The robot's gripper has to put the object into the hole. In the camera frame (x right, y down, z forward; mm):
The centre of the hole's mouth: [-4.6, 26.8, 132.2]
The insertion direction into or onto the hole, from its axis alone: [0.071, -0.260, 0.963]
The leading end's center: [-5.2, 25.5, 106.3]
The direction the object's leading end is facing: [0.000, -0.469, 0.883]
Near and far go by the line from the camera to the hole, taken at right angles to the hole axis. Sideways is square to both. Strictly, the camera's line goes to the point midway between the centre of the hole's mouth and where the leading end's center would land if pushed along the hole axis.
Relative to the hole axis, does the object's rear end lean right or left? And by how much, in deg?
7 deg right
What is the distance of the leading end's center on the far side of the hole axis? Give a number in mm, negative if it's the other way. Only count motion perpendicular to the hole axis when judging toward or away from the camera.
-8
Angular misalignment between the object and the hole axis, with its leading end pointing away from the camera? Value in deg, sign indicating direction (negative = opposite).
-12
